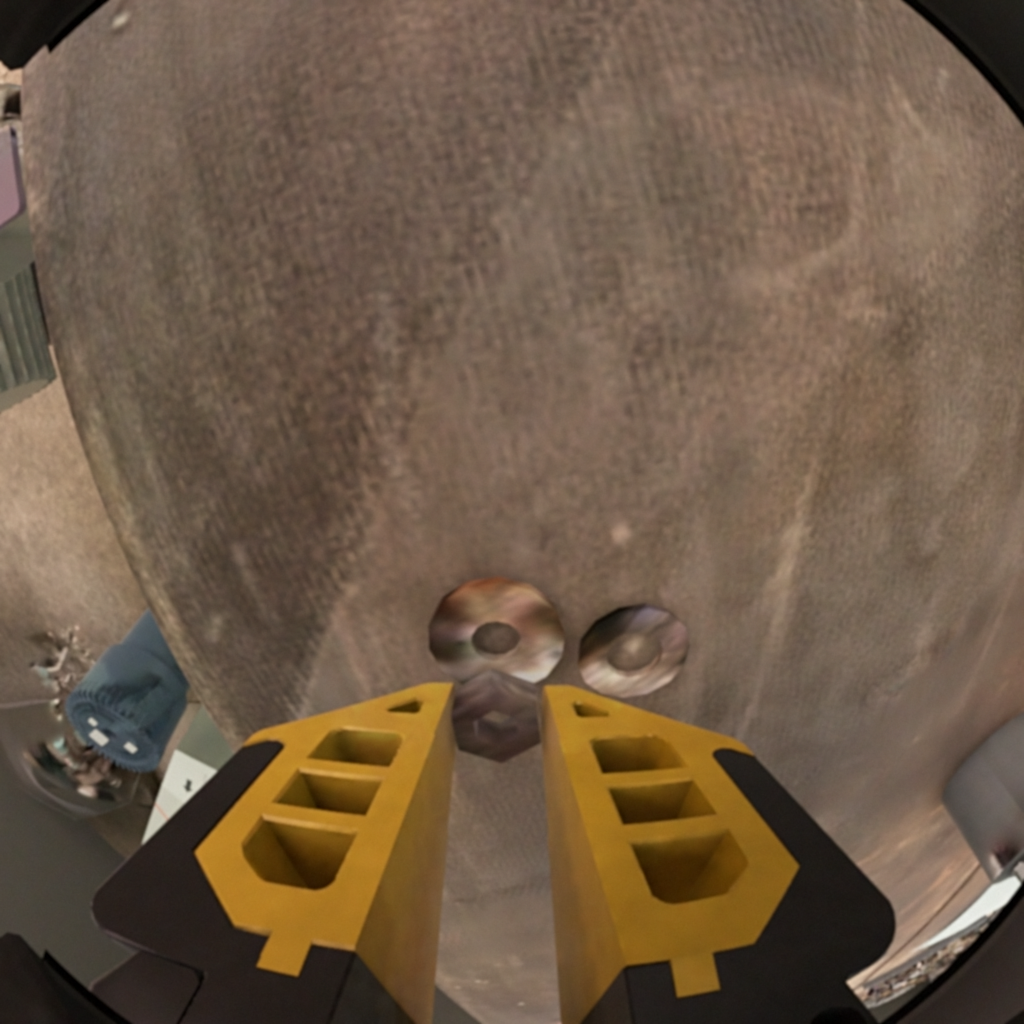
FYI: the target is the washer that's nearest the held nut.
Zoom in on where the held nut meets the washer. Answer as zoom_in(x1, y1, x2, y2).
zoom_in(360, 530, 630, 800)
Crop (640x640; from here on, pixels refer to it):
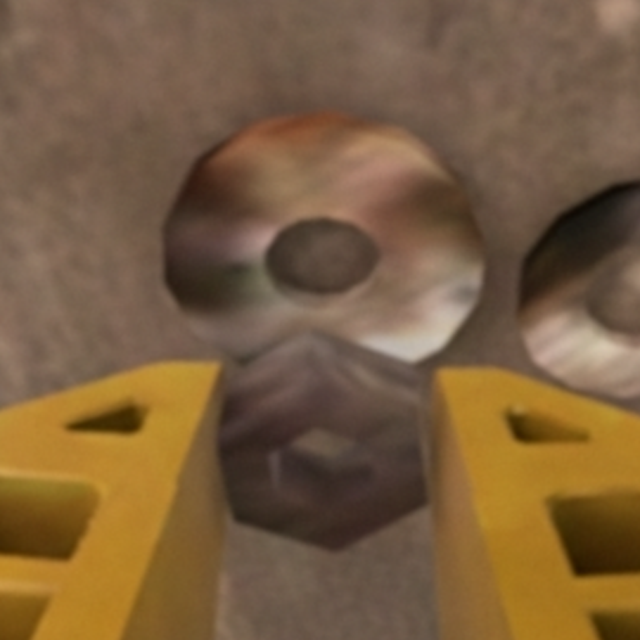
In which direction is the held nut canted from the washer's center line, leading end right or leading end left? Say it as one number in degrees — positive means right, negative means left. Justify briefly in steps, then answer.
Leading end at (324, 416)
10 mm back along its center line: (322, 500)
If it were straight, that would be at (325, 509)
The difference has a component of 2.8 px left
At about 13.82 px/mm, that's 2.8 / 13.82 = 0.2 mm
Its back end leans asin(0.2 / 10) = 1° that way, so its leading end points right
=> 1
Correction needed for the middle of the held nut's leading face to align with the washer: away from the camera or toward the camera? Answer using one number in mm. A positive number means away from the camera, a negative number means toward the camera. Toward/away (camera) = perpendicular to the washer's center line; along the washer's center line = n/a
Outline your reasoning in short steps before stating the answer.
Leading end at (324, 416), washer at (322, 264)
Gap along the axis ≈ 19.6 mm
Pushed straight on, it lands at (323, 268)
Its miss has a component of 3.4 px away from the camera
Scale that way ≈ 8.64 px/mm
Offset = 3.4 / 8.64 = 0.4 mm
=> -0.4
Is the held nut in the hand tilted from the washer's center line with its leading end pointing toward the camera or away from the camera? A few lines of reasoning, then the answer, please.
If it were straight, the held nut would be seen about 44° from end-on
It's seen about 39° from end-on
Its back end leans 44 - 39 = 5° toward the camera, so its leading end points away from the camera
=> away
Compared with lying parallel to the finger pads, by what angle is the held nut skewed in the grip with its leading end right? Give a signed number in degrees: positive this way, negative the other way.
0
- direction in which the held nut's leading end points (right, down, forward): [-0.01, -0.31, 0.95]
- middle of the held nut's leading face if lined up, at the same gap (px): (323, 412)
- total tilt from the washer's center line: 5°
